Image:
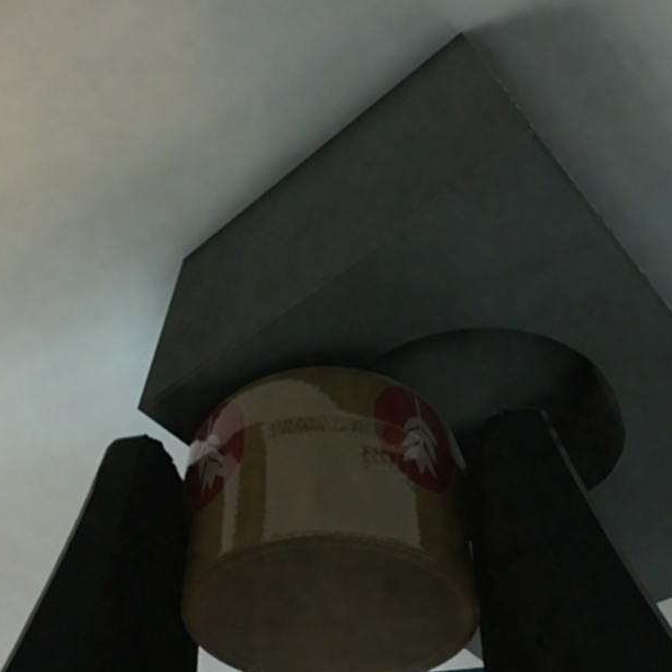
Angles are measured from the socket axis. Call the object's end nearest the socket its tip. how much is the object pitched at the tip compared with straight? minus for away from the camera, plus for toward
+2.2°
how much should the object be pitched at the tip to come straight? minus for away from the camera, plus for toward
-2.2°
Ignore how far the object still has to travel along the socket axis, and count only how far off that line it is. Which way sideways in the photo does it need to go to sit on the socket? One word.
right
